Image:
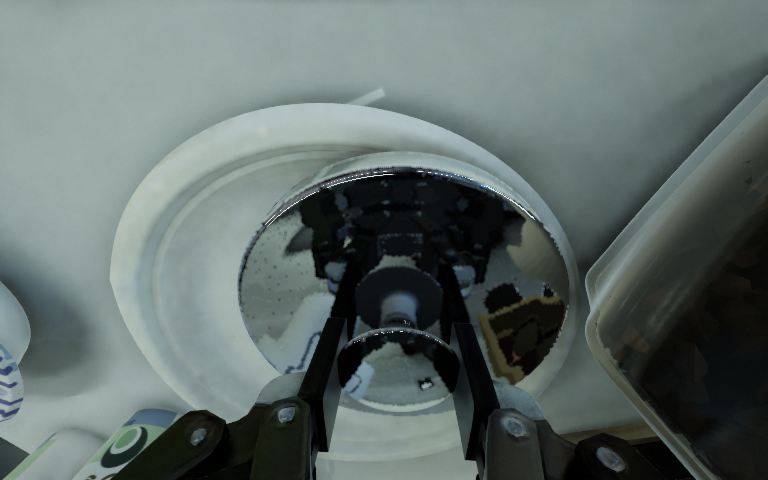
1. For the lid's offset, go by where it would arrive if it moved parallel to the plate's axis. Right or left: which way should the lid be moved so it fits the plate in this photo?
left
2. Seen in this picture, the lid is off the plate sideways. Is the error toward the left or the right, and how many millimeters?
Toward the right, 22 mm
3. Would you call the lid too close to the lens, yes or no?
Yes
